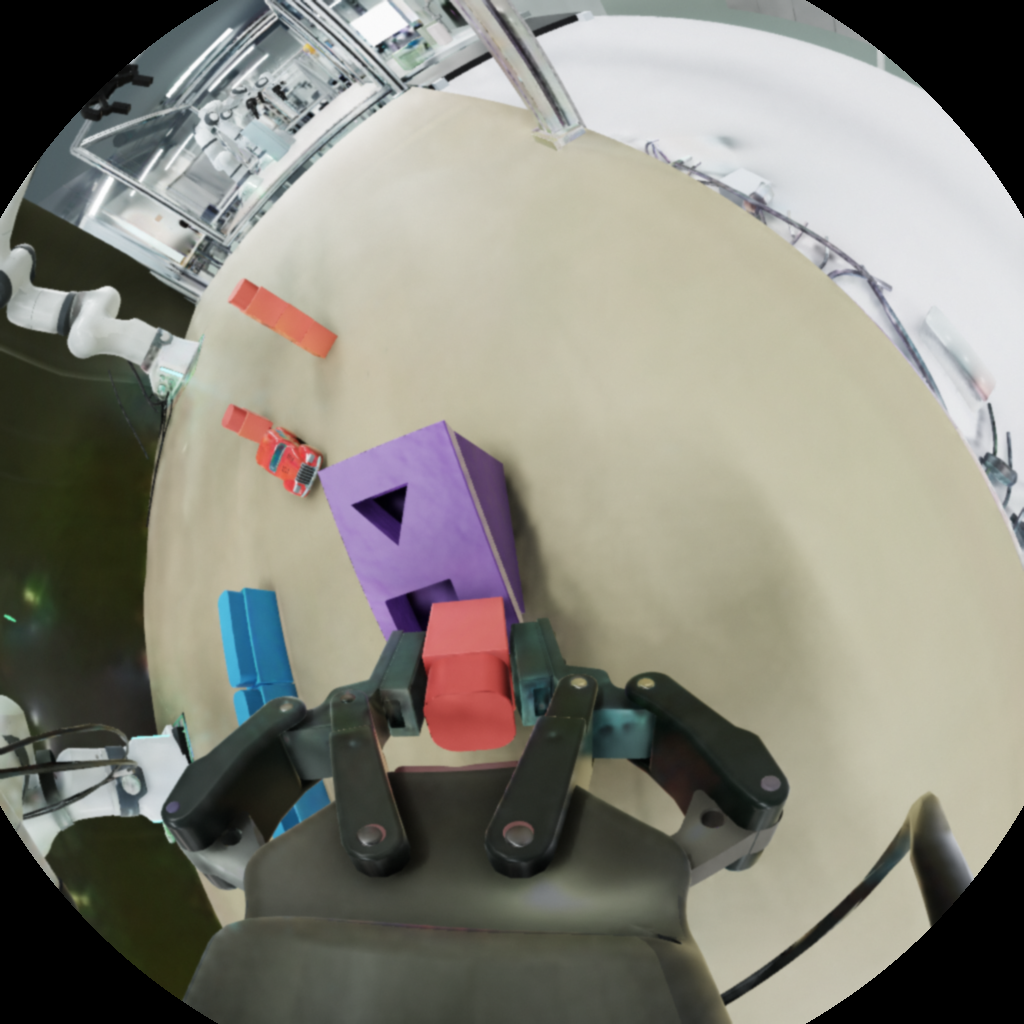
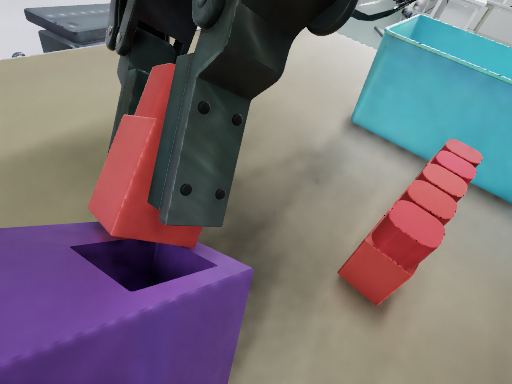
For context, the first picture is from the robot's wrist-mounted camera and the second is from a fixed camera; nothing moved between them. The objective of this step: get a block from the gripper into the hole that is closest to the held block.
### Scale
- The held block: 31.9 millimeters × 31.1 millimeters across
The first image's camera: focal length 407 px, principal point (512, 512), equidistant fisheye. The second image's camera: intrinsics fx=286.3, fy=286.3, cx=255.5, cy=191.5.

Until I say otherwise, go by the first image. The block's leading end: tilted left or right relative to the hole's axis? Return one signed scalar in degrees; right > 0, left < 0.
-4

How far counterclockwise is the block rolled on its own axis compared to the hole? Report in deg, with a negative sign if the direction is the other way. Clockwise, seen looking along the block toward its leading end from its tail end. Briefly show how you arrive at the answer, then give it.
Across its leading end, its midline runs from (437, 633) to (506, 626)
Matched to the hole, that would run from (440, 639) to (504, 619)
So it's rolled about 14° clockwise
Answer: -14

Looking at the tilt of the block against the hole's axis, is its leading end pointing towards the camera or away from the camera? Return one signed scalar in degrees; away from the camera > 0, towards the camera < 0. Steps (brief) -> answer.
Leading end at (471, 630)
50 mm back along its center line: (470, 706)
If it were straight, that would be at (467, 685)
The difference has a component of 21.5 px away from the camera
At about 2.41 px/mm, that's 21.5 / 2.41 = 8.9 mm
Its tail end leans asin(8.9 / 50) = 10° that way, so its leading end points towards the camera
Answer: -10
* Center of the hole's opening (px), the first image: (430, 622)
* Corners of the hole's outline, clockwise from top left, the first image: (384, 600), (450, 578), (477, 643), (413, 663)
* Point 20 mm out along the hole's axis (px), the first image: (424, 640)
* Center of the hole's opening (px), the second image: (148, 256)
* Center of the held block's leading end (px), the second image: (141, 228)
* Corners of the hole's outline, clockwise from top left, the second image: (68, 246), (158, 234), (218, 265), (130, 292)
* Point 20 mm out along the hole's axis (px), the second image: (158, 197)
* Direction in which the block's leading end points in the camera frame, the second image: [-0.35, 0.94, -0.01]
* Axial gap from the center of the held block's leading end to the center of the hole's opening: 3.4 mm
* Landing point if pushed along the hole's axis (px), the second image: (139, 236)
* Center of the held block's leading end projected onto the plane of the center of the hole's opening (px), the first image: (472, 627)
